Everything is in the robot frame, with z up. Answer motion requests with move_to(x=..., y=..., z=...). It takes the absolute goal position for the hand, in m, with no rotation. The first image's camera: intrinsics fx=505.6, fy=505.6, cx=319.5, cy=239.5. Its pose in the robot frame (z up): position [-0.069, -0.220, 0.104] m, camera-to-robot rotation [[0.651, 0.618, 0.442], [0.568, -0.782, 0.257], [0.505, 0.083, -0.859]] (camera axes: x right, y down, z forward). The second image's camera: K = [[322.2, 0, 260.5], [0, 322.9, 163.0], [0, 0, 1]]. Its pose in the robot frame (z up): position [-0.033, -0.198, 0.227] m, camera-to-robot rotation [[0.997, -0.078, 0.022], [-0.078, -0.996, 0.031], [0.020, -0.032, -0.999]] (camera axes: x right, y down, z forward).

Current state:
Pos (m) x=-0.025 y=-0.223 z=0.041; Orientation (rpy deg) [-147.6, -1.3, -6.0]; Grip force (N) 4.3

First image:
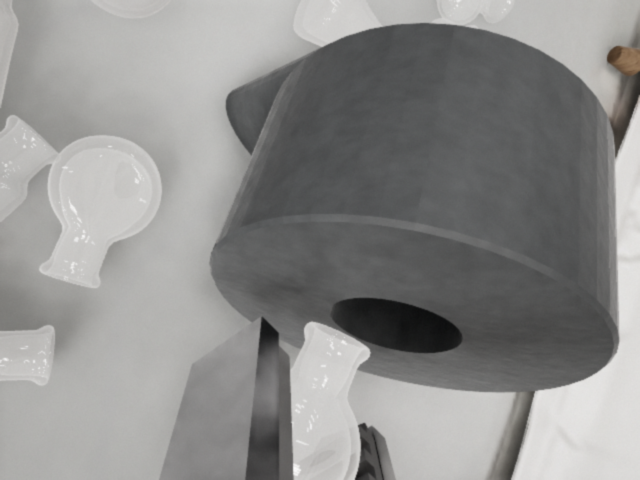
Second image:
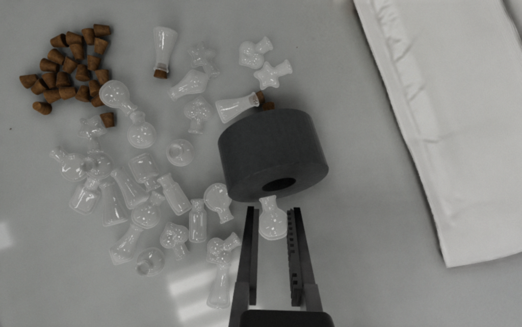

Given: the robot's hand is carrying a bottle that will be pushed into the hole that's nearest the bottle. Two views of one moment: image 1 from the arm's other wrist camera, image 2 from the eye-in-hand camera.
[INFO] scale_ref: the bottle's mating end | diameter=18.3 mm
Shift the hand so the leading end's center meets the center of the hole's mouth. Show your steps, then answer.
Now at x=-0.025 y=-0.223 z=0.041
Move by x=0.007 y=0.006 z=0.001
x: -0.025 + 0.007 = -0.018
y: -0.223 + 0.006 = -0.217
z: 0.041 + 0.001 = 0.042
Final answer: move_to(x=-0.018, y=-0.217, z=0.042)
